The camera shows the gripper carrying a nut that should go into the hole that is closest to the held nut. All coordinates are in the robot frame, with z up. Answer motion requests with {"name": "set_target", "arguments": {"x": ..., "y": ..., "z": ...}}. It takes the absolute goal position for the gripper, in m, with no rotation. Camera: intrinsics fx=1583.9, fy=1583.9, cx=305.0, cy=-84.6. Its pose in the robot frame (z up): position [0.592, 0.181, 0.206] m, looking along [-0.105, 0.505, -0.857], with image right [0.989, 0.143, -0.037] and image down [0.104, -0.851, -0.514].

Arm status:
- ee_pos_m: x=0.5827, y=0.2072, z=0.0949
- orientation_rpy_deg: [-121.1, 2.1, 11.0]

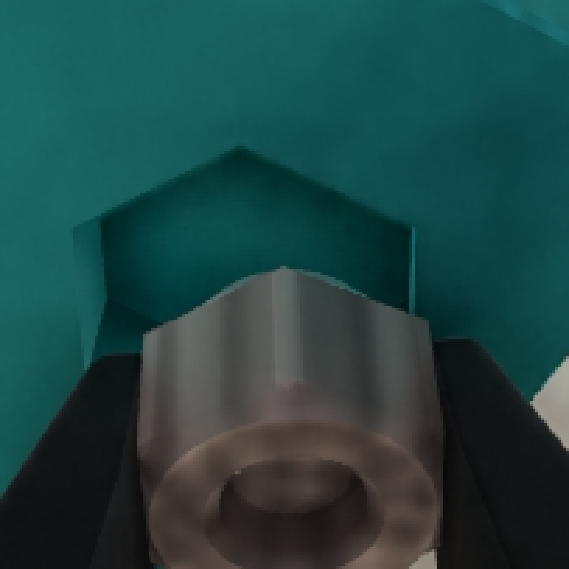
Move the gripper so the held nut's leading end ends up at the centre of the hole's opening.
{"name": "set_target", "arguments": {"x": 0.5796, "y": 0.2085, "z": 0.0961}}

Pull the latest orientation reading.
[-121.1, 2.1, 11.0]

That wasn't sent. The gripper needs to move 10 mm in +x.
{"name": "set_target", "arguments": {"x": 0.5927, "y": 0.2072, "z": 0.0949}}
